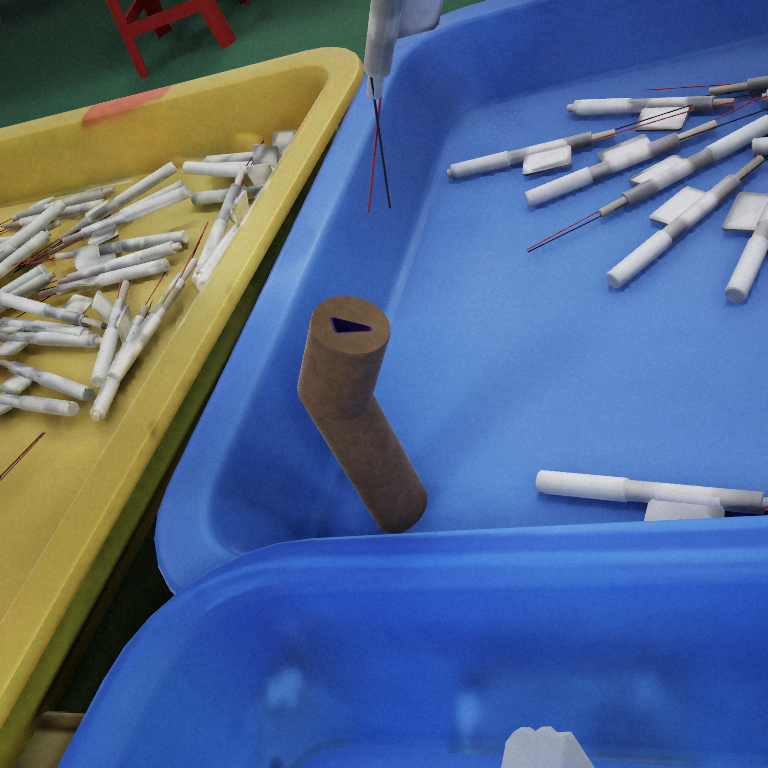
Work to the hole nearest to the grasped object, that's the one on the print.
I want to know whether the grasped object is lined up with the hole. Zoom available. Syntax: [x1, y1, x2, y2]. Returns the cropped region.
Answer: [190, 30, 600, 440]
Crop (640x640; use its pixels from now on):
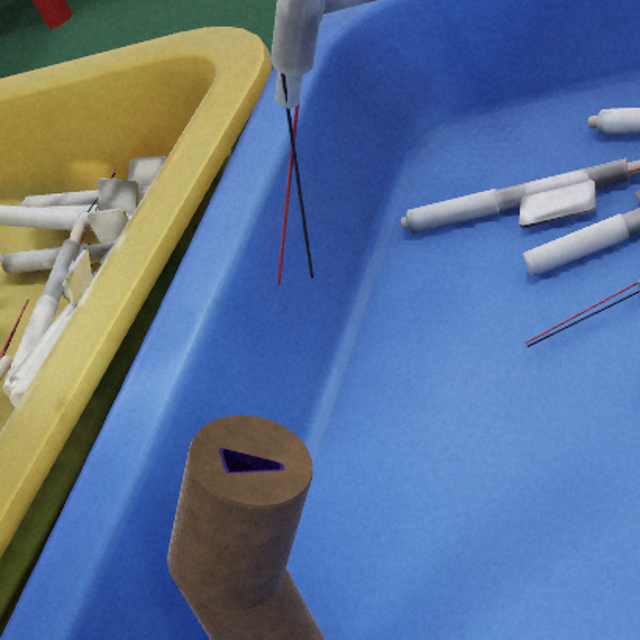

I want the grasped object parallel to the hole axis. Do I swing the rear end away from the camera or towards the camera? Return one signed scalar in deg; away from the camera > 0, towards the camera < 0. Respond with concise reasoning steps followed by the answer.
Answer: Leading end at (295, 281)
30 mm back along its center line: (325, 83)
If it were straight, that would be at (351, 50)
The difference has a component of 32.5 px towards the camera
At about 5.3 px/mm, that's 32.5 / 5.3 = 6.1 mm
Its rear end leans asin(6.1 / 30) = 12° that way, so its leading end points away from the camera
So: 12

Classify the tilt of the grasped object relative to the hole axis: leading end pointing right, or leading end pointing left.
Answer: right

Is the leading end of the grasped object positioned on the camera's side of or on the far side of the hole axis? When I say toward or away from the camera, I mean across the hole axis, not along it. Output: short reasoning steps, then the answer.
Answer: Leading end at (295, 281), hole at (251, 459)
Gap along the axis ≈ 26.7 mm
Pushed straight in, it lands at (255, 443)
Its miss has a component of 16.2 px away from the camera
Scale that way ≈ 5.49 px/mm
Offset = 16.2 / 5.49 = 3.0 mm
So: far side
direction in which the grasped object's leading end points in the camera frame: [-0.10, 0.50, 0.86]
